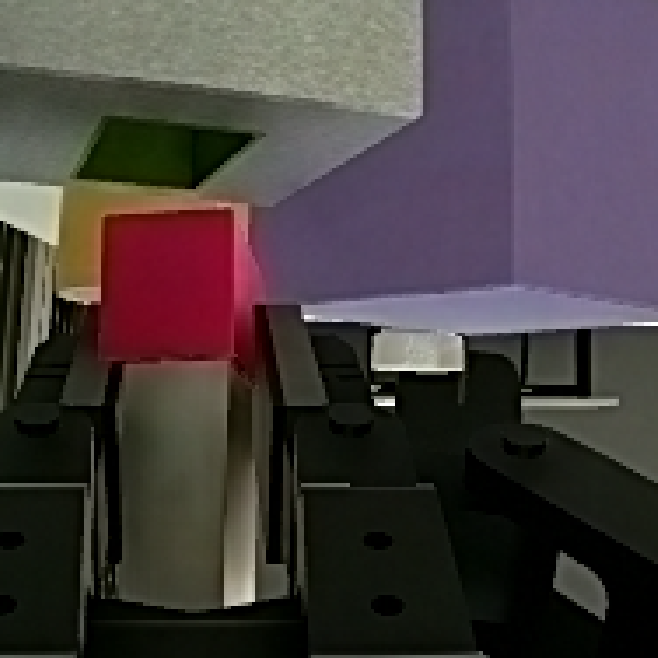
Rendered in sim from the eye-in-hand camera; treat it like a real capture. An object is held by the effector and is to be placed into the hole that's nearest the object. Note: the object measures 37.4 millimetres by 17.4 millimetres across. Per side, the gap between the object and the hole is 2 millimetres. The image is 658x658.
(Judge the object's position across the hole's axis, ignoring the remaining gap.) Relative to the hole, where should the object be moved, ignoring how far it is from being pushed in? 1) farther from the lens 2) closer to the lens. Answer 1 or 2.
1
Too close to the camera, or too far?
Too close.
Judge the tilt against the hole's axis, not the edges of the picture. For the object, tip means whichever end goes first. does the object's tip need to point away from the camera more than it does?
no
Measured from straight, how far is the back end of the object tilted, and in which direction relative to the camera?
9°, toward the camera
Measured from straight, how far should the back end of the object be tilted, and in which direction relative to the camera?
9°, away from the camera
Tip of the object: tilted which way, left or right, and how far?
3° to the left
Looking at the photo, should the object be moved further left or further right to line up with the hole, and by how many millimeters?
Further left, 6.0 mm
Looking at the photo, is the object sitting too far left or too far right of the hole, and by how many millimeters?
Too far right, 6.0 mm
